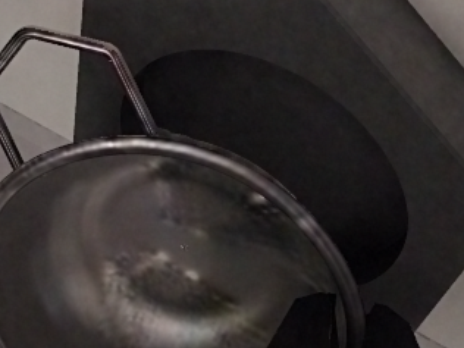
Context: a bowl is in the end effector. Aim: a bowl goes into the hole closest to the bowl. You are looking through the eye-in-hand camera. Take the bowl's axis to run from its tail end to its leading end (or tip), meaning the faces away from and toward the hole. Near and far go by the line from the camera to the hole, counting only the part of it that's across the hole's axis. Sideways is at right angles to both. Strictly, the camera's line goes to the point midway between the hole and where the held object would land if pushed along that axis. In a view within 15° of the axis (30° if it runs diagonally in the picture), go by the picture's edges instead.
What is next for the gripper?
Tilt the bowl's tail end 8 degrees to the left and 20 degrees away from the viewer, pivoting on its leading end. Shift the bowl 5.4 mm to the right and 13.1 mm toward the viewer. Then push it straight in.

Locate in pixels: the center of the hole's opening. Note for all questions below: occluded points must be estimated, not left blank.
(253, 180)

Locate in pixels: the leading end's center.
(185, 246)

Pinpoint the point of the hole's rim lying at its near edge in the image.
(318, 86)

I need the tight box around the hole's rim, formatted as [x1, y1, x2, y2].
[120, 49, 407, 291]

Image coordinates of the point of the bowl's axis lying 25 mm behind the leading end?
(161, 307)

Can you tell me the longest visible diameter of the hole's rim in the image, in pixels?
320 px

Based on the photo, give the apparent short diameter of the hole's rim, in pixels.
197 px

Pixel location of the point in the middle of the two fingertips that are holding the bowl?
(344, 338)

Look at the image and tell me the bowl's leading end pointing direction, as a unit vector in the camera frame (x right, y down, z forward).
[0.20, -0.44, 0.88]

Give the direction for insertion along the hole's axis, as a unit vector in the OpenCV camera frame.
[0.47, -0.60, 0.65]

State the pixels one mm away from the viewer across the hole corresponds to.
2.2

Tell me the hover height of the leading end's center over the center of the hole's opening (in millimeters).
21.7 mm

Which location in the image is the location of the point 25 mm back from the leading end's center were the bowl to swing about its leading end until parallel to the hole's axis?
(136, 317)

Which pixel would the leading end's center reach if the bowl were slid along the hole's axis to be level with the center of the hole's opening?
(221, 192)

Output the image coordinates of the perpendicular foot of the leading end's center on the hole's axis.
(216, 235)
